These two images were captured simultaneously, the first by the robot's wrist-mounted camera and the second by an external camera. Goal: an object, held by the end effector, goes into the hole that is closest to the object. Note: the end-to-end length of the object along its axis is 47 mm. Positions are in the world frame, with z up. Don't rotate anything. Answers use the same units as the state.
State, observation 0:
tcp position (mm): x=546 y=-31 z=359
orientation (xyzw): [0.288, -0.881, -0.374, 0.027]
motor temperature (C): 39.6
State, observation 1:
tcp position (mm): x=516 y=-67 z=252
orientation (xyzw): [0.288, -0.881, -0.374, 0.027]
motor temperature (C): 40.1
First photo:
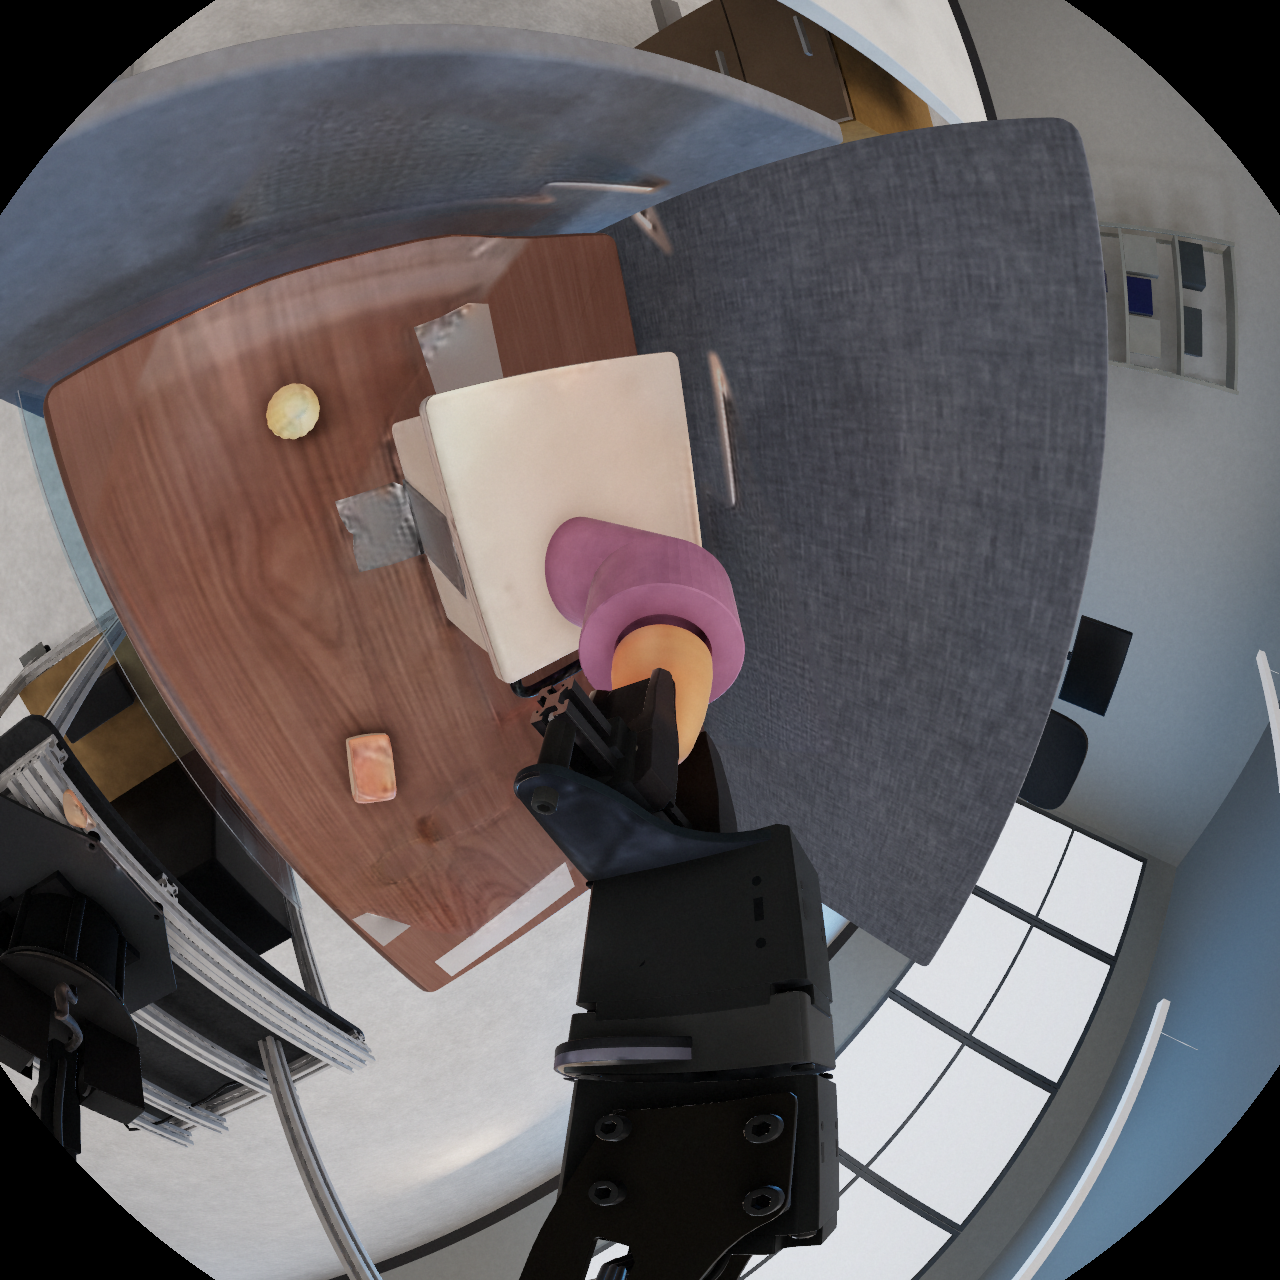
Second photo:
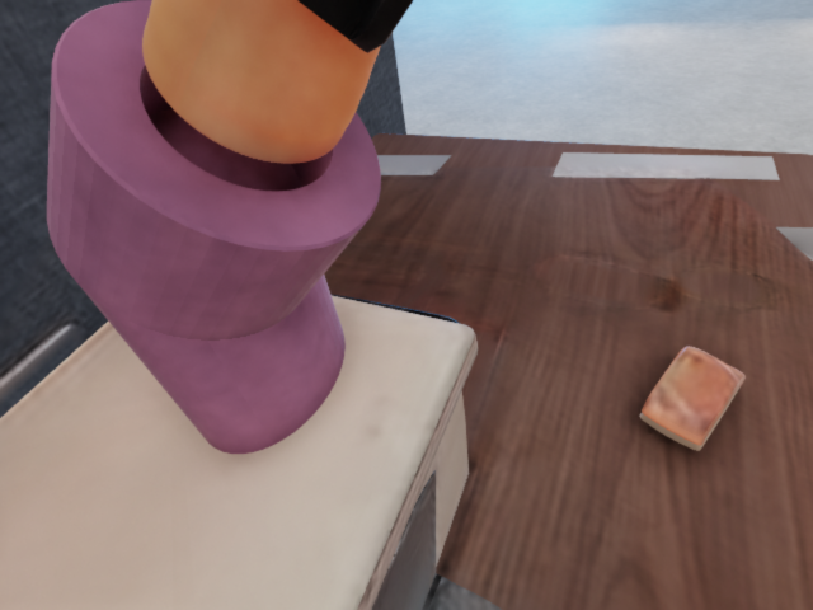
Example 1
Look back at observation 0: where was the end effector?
x=546 y=-31 z=359

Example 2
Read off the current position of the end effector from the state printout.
x=516 y=-67 z=252

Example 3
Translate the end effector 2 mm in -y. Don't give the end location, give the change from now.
x=0 y=-2 z=0
